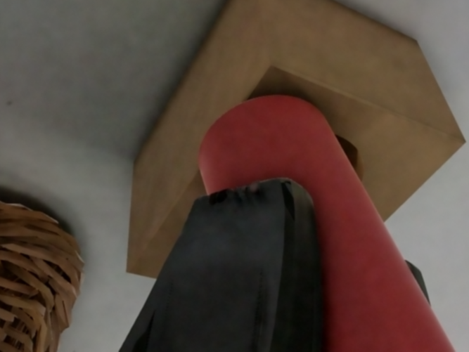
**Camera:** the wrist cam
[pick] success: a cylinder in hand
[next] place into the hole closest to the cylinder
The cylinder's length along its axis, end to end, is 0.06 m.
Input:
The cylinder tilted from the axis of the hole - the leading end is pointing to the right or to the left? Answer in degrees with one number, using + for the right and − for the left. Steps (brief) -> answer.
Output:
Leading end at [264, 149]
30 mm back along its center line: [308, 260]
If it were straight, that would be at [282, 267]
The difference has a component of 27.2 px to the right
At about 5.68 px/mm, that's 27.2 / 5.68 = 4.8 mm
Its rear end leans asin(4.8 / 30) = 9° that way, so its leading end points to the left
=> -9
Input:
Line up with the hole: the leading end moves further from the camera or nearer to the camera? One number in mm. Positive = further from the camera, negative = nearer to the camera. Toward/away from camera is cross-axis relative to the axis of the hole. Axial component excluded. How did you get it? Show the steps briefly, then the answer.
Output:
Leading end at [264, 149], hole at [300, 177]
Gap along the axis ≈ 4.0 mm
Pushed straight in, it lands at [263, 136]
Its miss has a component of 46.4 px nearer to the camera
Scale that way ≈ 3.15 px/mm
Offset = 46.4 / 3.15 = 14.7 mm
=> 14.7
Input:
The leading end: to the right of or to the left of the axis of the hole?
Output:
left
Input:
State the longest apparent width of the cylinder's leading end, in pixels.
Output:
135 px
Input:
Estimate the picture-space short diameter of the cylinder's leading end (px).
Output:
98 px
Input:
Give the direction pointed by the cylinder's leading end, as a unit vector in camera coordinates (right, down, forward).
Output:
[-0.26, -0.65, 0.72]
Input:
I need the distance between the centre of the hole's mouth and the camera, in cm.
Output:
14.5 cm
